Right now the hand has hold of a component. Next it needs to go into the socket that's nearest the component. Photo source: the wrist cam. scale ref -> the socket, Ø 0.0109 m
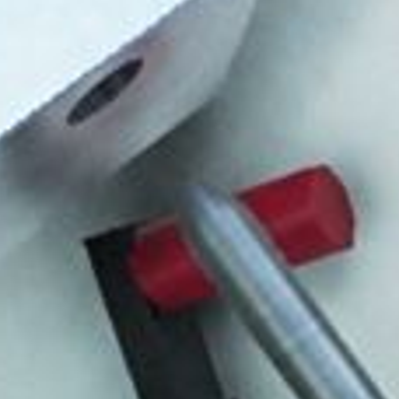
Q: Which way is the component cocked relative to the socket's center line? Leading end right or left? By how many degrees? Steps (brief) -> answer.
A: Leading end at [185, 185]
20 mm back along its center line: [292, 330]
If it were straight, that would be at [302, 324]
The difference has a component of 11.4 px left
At about 8.98 px/mm, that's 11.4 / 8.98 = 1.3 mm
Its back end leans asin(1.3 / 20) = 4° that way, so its leading end points right
So: Right, 4°

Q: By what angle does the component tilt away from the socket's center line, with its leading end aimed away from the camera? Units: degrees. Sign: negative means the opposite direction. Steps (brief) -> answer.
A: If it were straight, the component would be seen about 82° from end-on
It's seen about 77° from end-on
Its back end leans 82 - 77 = 5° toward the camera, so its leading end points away from the camera
So: +5

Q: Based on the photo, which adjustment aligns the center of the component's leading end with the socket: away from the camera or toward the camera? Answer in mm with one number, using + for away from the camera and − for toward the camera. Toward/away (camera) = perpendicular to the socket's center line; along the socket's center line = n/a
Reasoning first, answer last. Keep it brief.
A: Leading end at [185, 185], socket at [104, 91]
Gap along the axis ≈ 13.5 mm
Pushed straight in, it lands at [106, 89]
Its miss has a component of 1.2 px toward the camera
Scale that way ≈ 2.07 px/mm
Offset = 1.2 / 2.07 = 0.6 mm
So: +0.6

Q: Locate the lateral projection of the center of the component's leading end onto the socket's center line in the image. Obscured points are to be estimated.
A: [184, 187]
